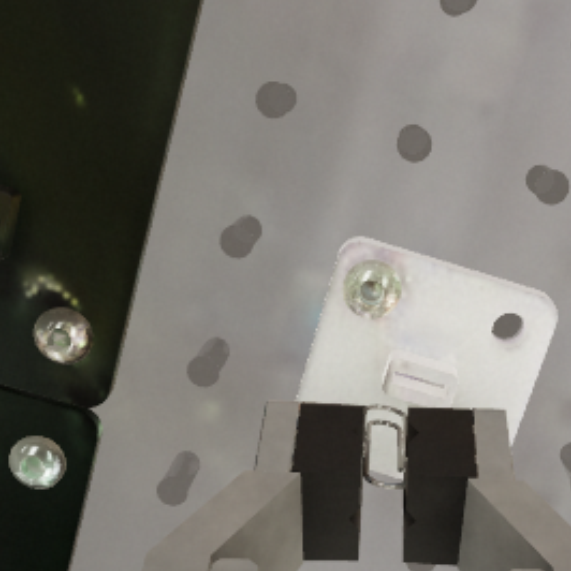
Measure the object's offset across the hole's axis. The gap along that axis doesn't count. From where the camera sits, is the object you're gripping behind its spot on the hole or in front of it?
Behind
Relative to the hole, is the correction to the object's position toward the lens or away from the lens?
Toward the lens
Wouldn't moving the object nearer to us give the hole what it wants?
Yes
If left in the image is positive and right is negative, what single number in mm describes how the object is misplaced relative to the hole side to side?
+6.2 mm
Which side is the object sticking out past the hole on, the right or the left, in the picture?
left
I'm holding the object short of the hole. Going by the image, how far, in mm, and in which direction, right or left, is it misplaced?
6.2 mm, left
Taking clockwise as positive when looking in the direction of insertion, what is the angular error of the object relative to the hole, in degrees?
-7°
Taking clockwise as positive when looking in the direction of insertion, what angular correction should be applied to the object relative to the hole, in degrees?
7°
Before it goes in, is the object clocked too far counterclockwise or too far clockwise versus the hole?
counterclockwise
